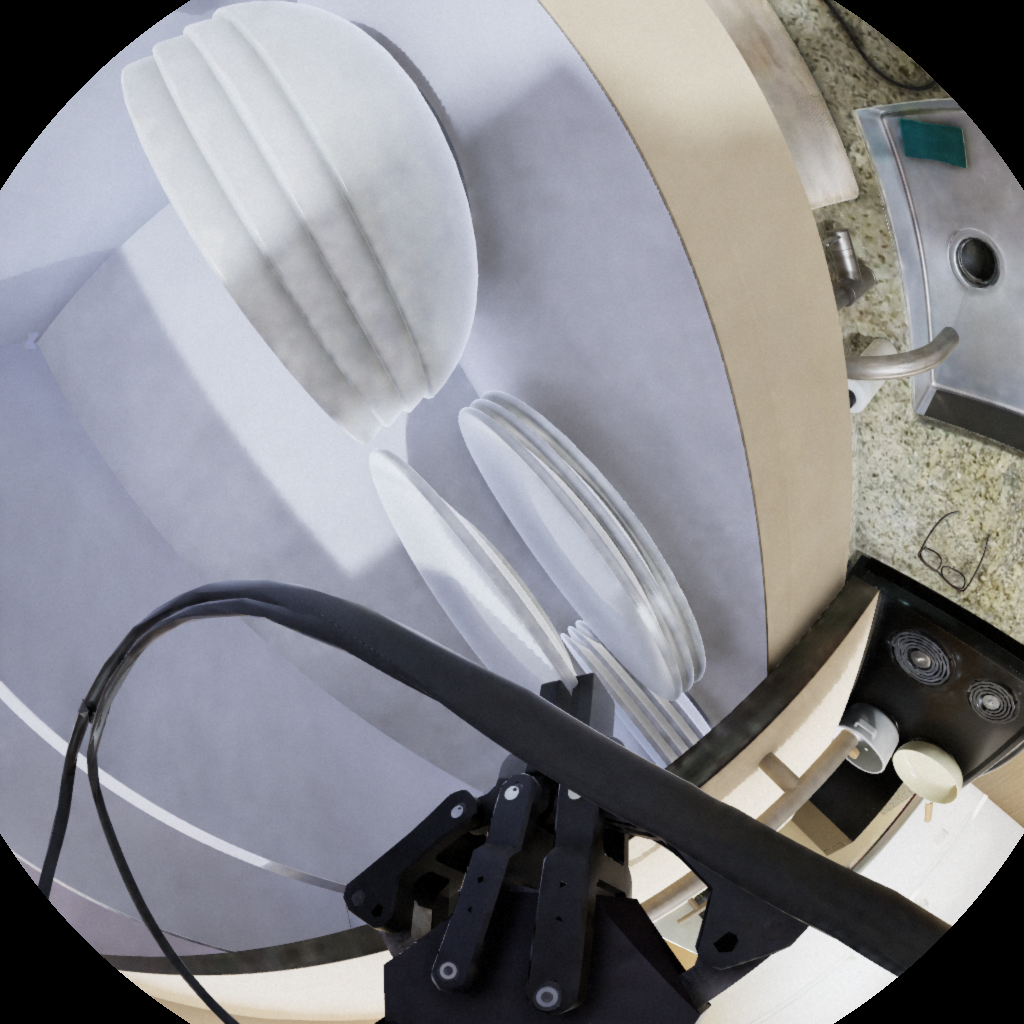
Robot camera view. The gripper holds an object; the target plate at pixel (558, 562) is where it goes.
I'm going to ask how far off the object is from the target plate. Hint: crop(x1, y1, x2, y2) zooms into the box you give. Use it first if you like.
crop(200, 220, 800, 820)
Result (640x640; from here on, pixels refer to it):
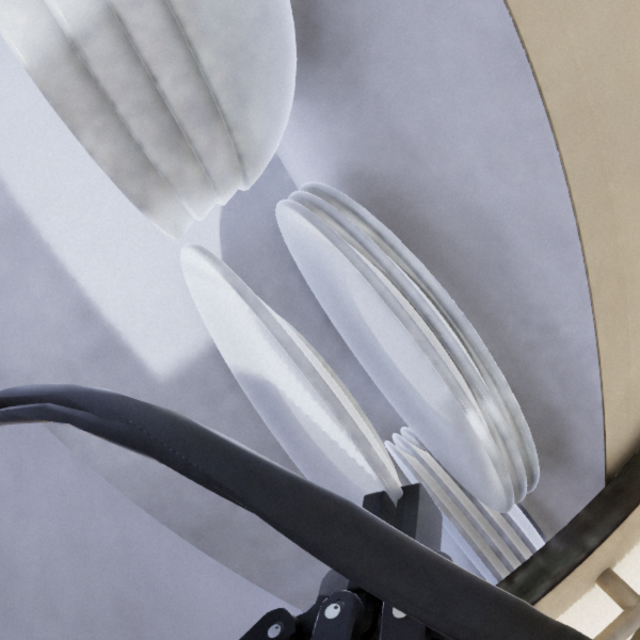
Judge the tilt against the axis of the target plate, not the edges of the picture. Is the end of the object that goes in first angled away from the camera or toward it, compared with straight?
away
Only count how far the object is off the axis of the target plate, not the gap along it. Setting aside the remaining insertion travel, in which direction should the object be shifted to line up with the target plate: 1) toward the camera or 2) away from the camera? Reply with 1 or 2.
2
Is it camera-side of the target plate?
Yes.
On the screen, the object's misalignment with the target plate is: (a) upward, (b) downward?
(a) upward
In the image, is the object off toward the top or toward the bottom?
Top
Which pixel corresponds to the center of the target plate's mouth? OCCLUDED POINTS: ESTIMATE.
x=382, y=365
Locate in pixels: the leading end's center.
x=321, y=407
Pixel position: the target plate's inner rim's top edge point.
x=281, y=228
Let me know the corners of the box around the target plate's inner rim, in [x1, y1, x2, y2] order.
[279, 211, 501, 507]
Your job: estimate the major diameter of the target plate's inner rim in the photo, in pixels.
364 px
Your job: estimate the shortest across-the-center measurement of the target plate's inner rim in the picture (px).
55 px
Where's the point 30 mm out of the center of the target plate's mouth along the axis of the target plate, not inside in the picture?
x=341, y=395
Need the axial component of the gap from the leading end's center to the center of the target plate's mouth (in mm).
42.7 mm
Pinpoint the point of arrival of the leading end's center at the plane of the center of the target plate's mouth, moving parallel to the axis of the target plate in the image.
x=384, y=361
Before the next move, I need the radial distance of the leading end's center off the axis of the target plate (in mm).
15.0 mm
